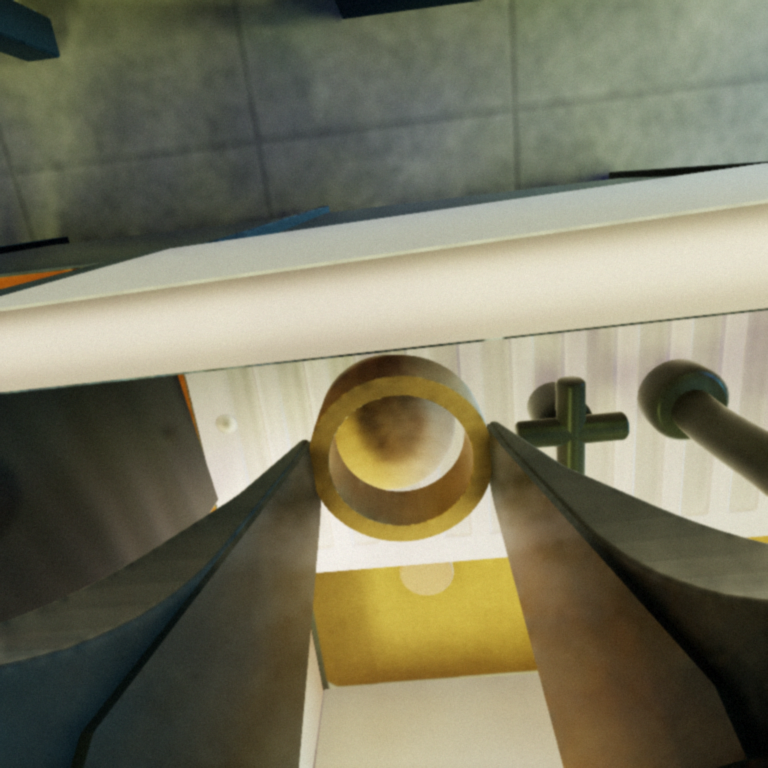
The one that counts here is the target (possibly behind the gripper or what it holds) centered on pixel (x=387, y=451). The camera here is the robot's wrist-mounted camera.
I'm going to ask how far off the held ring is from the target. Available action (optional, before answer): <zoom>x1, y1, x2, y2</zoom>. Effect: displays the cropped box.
<zoom>190, 350, 460, 620</zoom>
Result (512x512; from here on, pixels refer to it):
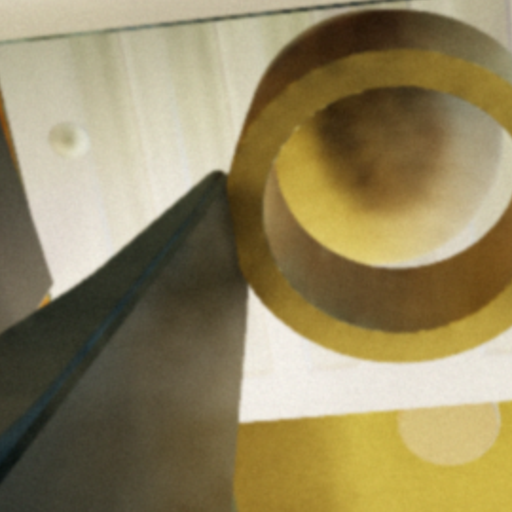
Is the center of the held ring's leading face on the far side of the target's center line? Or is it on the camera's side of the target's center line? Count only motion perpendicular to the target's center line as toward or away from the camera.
Camera's side
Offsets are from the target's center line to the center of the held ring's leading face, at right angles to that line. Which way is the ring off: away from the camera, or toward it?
toward
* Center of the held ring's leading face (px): [397, 160]
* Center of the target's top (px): [373, 192]
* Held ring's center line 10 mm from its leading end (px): [399, 194]
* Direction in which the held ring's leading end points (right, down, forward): [0.01, -0.33, 0.94]
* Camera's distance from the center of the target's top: 15.2 cm
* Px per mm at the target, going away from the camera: 6.3
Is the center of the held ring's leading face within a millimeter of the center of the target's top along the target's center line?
No
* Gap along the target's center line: 9.8 mm
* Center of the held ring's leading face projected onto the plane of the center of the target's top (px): [396, 130]
